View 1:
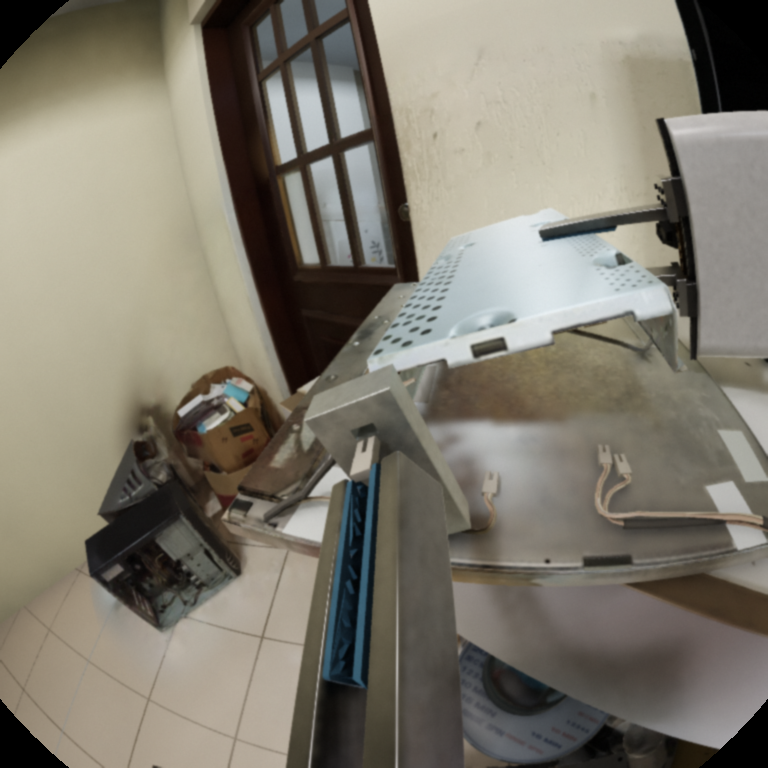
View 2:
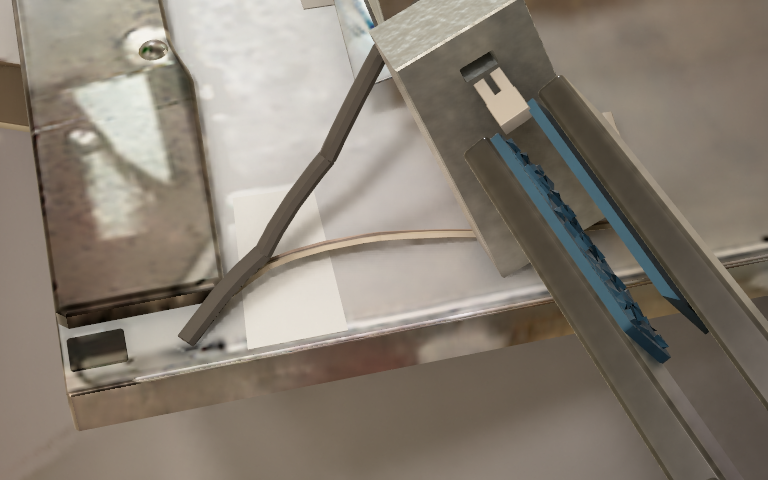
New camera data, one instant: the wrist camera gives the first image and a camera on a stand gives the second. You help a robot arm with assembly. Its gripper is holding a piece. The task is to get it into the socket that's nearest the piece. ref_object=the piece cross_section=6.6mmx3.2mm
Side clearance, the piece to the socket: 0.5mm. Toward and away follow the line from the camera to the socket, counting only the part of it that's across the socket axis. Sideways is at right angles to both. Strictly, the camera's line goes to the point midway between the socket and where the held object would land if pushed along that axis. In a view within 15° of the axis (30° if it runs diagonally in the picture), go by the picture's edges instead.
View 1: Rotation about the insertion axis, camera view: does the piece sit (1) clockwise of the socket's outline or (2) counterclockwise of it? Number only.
2
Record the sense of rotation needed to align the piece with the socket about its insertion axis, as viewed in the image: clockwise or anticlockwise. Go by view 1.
clockwise
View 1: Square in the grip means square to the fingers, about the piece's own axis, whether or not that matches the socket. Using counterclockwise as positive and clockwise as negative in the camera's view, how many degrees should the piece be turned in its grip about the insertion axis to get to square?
+8°
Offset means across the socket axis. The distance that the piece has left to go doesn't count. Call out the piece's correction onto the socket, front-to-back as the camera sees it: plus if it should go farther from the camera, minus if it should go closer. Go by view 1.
-1.9 mm
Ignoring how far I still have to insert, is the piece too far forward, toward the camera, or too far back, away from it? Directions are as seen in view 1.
It's too far back.
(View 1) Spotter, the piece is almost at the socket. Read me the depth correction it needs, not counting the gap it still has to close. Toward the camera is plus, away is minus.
+1.9 mm
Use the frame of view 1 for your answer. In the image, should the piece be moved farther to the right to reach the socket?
No
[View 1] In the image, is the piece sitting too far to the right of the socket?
Yes
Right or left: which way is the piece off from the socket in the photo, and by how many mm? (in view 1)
Right, 1.7 mm
